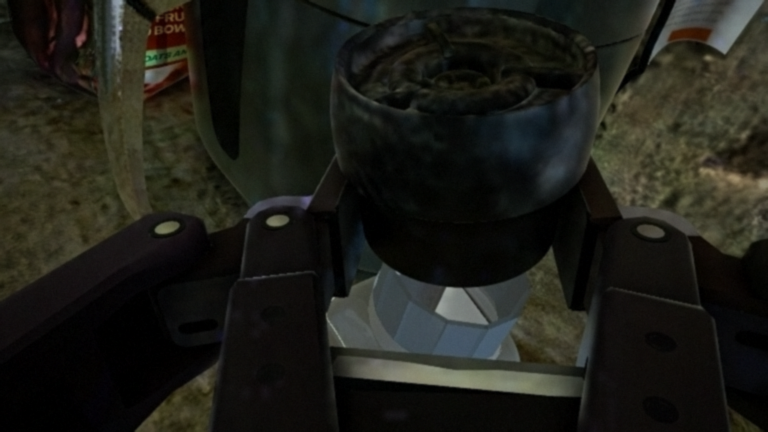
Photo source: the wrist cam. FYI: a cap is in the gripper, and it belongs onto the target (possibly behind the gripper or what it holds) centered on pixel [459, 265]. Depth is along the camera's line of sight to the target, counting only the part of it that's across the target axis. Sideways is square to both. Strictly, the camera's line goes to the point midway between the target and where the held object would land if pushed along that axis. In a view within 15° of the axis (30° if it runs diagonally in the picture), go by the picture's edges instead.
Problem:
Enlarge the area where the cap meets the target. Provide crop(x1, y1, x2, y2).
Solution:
crop(250, 20, 650, 420)
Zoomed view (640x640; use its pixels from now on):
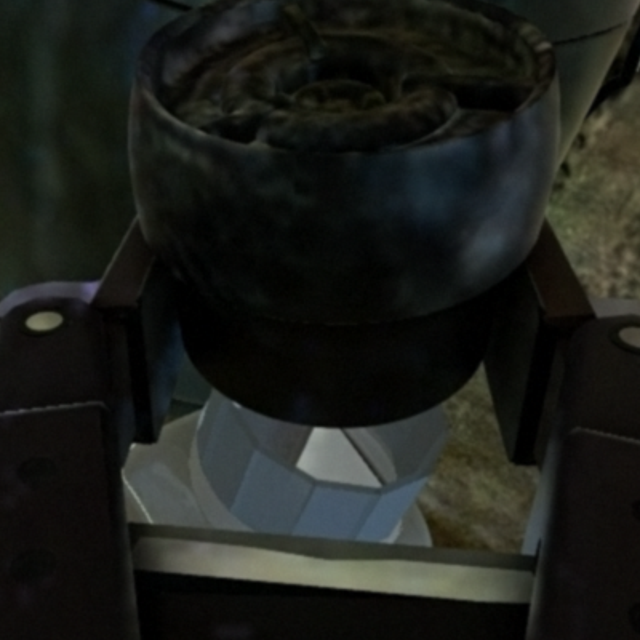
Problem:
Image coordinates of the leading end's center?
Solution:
(330, 315)
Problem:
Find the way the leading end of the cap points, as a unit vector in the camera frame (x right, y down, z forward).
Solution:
[0.07, 0.74, 0.66]
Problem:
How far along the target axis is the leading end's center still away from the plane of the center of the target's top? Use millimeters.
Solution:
18.6 mm
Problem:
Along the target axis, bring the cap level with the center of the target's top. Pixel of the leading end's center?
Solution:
(296, 393)
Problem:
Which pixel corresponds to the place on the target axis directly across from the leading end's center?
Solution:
(372, 316)
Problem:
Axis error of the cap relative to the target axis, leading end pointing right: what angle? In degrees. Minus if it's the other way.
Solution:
15
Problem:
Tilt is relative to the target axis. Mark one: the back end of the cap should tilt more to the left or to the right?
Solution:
right
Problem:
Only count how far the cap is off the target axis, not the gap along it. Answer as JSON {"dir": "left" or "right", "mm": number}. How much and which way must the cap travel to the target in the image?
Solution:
{"dir": "right", "mm": 6.0}
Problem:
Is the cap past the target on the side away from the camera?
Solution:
No
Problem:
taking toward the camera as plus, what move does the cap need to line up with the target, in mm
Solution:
-4.1 mm
